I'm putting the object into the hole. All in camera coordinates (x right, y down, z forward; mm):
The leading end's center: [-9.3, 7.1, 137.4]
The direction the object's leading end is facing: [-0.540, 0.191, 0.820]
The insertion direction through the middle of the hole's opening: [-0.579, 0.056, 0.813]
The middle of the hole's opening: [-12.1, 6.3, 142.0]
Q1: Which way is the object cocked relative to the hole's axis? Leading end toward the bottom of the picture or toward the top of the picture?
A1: down

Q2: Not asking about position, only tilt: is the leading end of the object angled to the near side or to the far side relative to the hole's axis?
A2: far side

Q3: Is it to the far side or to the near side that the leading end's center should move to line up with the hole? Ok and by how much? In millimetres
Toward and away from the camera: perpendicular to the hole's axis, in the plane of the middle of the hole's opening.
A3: 0.3 mm to the far side

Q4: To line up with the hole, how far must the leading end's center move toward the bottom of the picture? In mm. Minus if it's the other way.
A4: -1.1
